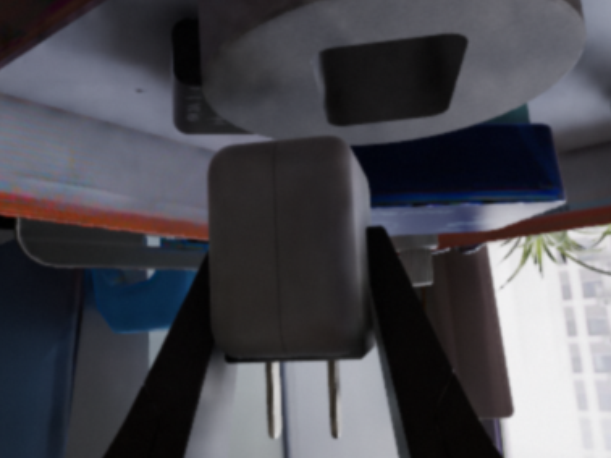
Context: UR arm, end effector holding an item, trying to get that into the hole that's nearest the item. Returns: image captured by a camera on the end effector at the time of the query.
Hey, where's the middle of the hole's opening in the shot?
(387,87)
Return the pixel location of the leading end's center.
(296,156)
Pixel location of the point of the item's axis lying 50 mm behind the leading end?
(306,391)
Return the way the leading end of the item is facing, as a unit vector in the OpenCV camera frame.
[-0.05, -0.99, 0.12]
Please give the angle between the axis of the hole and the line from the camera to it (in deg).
67 degrees
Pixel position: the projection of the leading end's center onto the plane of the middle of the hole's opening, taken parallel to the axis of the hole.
(291,93)
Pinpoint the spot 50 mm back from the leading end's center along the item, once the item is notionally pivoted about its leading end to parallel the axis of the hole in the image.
(313,392)
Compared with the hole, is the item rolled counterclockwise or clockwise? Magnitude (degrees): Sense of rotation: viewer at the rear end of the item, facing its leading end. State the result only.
Counterclockwise, 5 degrees
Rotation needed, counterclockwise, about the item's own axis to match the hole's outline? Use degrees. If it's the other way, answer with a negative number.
-5
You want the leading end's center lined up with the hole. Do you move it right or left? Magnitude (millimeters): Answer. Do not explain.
Right, 21.6 mm
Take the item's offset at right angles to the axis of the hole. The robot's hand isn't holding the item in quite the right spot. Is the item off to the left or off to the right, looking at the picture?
It's off to the left.
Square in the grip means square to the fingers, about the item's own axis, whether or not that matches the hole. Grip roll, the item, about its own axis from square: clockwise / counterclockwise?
Counterclockwise
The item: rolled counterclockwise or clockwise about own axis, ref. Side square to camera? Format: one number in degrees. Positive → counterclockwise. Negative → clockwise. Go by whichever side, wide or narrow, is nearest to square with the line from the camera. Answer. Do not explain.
12
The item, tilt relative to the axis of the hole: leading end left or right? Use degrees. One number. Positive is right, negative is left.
2
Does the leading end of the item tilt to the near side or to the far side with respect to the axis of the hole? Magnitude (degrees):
Near side, 3 degrees
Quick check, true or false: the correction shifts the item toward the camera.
False
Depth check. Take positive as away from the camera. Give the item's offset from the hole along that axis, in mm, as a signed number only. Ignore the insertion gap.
-2.4
